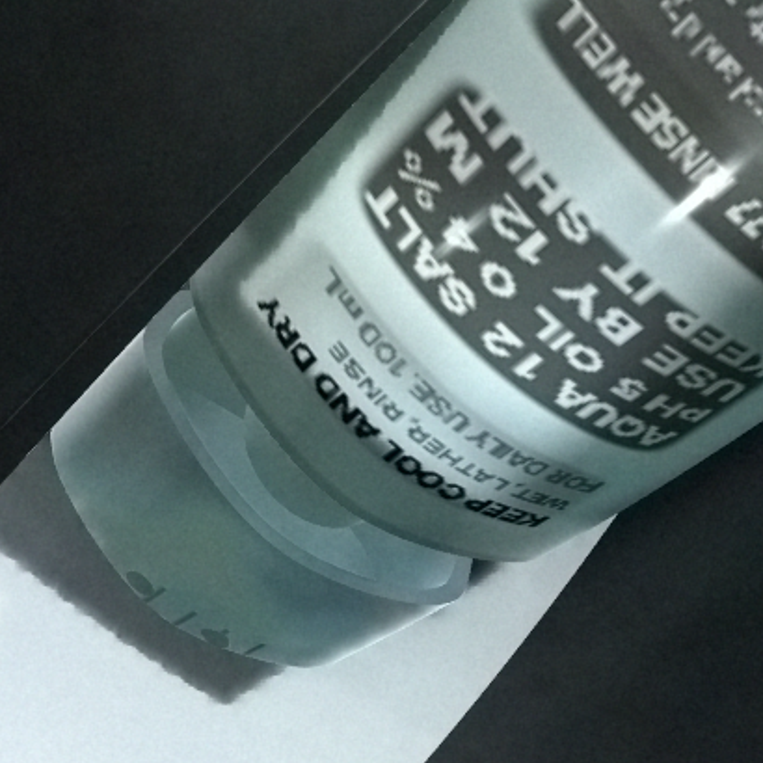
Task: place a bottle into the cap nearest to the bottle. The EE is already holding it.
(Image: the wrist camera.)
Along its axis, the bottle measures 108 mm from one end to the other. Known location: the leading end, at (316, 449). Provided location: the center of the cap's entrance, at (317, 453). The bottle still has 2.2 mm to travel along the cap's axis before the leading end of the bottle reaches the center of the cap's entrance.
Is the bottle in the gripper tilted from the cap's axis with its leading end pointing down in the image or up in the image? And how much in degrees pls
0°

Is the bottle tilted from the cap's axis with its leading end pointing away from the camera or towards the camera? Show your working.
If it were straight, the bottle would be seen about 50° from end-on
It's seen about 44° from end-on
Its tail end leans 50 - 44 = 6° towards the camera, so its leading end points away from the camera
Answer: away

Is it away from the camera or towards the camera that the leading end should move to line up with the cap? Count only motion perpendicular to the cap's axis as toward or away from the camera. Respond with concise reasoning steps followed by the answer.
Leading end at (316, 449), cap at (317, 453)
Gap along the axis ≈ 2.2 mm
Pushed straight in, it lands at (303, 459)
Its miss has a component of 14.5 px towards the camera
Scale that way ≈ 5.94 px/mm
Offset = 14.5 / 5.94 = 2.4 mm
Answer: away
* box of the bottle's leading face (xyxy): [241, 374, 386, 528]
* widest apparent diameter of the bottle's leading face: 172 px
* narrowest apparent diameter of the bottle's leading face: 122 px
